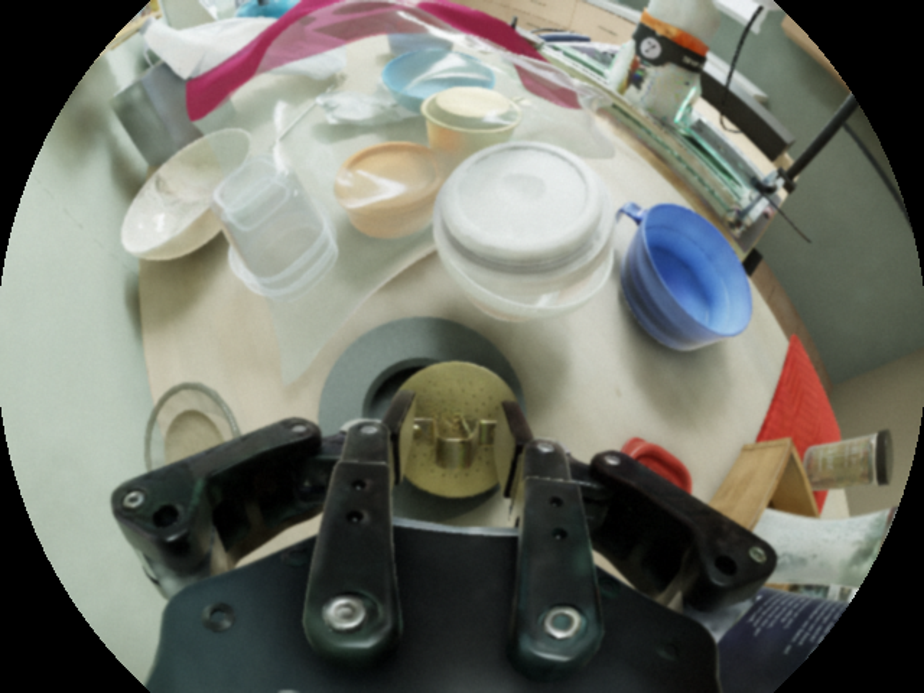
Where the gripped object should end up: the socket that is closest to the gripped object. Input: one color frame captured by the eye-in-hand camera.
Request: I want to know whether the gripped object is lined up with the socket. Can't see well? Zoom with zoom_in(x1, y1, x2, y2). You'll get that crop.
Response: zoom_in(250, 240, 610, 600)
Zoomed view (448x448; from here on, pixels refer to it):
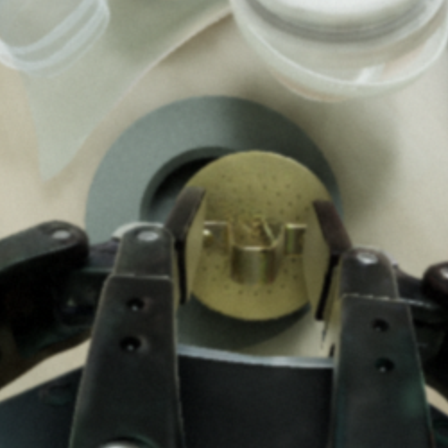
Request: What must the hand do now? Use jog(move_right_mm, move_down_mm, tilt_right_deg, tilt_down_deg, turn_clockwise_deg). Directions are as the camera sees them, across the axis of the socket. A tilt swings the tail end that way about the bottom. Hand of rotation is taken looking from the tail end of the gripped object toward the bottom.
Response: jog(-15.9, -9.3, 2, -14, 0)
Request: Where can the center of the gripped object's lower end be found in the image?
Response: (255, 238)
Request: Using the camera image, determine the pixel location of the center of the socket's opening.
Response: (212, 218)
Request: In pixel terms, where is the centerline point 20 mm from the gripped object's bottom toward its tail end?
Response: (256, 249)
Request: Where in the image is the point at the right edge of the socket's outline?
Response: (287, 219)
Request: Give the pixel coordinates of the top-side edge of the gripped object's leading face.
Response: (255, 151)
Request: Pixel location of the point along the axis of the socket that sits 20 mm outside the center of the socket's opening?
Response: (209, 211)
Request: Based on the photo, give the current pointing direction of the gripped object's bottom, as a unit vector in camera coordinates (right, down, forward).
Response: [-0.04, 0.09, 0.99]
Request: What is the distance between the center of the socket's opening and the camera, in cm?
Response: 16.0 cm
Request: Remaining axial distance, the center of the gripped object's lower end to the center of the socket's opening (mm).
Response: Hard to tell from nearly end-on: roughly 20 to 37 mm. A look from the side would settle it.
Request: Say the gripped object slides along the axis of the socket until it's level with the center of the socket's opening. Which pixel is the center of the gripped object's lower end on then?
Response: (252, 242)
